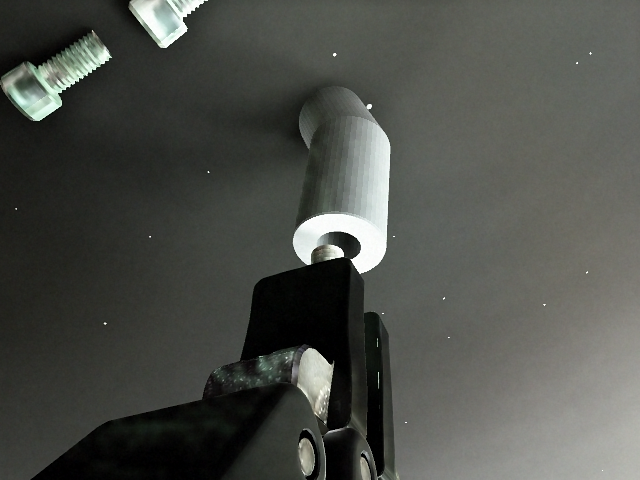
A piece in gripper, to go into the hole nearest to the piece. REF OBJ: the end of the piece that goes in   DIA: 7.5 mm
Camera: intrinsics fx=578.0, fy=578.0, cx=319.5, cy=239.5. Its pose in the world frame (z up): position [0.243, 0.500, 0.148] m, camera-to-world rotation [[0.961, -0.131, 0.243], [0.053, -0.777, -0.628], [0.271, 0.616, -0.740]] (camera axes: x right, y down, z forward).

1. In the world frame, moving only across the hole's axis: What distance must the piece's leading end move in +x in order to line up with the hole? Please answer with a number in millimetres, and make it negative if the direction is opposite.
2.2

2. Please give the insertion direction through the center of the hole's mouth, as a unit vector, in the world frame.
[0.36, 0.16, -0.92]

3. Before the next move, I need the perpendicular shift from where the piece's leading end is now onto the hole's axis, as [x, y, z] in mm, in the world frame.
[2.2, -2.0, 0.5]

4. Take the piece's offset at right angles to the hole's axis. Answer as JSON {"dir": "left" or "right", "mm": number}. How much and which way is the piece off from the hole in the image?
{"dir": "left", "mm": 2.3}

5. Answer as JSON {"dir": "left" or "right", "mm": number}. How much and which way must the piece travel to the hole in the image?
{"dir": "right", "mm": 2.3}

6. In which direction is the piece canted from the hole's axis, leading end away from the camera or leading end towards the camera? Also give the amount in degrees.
2 degrees away

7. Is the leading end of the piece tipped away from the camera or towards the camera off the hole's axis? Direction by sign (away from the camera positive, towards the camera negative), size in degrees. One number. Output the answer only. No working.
2

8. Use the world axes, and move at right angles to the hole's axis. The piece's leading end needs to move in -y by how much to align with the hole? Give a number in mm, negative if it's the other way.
2.0

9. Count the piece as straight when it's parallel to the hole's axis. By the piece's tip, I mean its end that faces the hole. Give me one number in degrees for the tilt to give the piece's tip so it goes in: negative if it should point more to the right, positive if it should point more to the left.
-6°

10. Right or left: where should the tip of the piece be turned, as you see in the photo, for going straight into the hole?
right

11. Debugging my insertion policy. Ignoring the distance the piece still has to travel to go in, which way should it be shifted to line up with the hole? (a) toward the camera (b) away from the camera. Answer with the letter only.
b

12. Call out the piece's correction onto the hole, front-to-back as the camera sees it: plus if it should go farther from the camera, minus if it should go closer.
+2.0 mm
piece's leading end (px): [327, 256]
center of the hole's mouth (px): [338, 246]
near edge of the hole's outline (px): [340, 231]
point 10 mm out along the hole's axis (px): [334, 280]
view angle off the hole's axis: 49 degrees

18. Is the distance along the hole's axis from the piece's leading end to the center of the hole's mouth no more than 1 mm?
no
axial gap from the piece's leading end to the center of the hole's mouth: 5.0 mm
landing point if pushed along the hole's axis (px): [329, 239]
